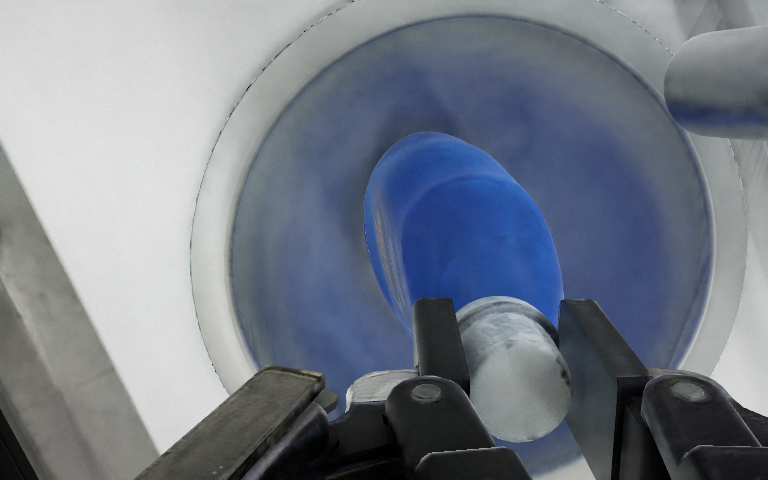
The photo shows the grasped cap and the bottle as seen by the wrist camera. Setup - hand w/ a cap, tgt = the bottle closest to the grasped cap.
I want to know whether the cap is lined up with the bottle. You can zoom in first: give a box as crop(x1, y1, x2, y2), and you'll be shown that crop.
crop(380, 220, 640, 480)
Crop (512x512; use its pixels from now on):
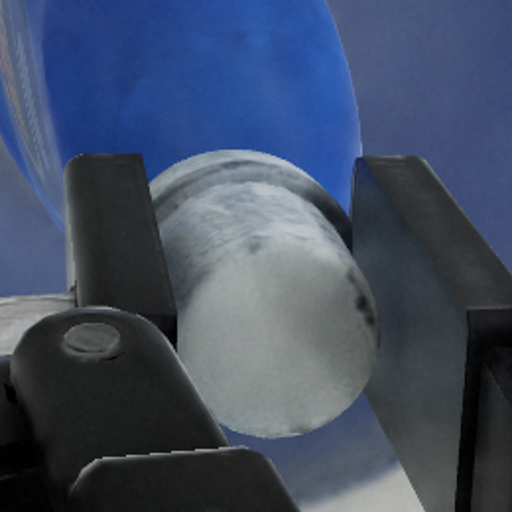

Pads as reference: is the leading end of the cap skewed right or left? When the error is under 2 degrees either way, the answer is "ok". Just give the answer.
ok
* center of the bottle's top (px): (240, 189)

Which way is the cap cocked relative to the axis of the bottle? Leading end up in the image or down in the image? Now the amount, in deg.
3 degrees down
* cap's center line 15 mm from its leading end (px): (258, 309)
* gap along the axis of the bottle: 28 mm
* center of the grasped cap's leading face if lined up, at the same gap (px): (297, 260)
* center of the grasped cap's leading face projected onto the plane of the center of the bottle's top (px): (181, 195)
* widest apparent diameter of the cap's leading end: 244 px
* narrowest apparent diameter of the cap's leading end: 234 px

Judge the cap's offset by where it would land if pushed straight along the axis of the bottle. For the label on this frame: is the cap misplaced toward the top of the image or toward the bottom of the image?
Bottom

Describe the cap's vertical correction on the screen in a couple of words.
Move it up

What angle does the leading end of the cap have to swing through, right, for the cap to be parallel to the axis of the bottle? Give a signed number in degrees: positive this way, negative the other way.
-2

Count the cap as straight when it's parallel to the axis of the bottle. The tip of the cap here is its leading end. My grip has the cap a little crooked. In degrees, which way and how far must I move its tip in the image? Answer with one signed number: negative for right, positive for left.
2°
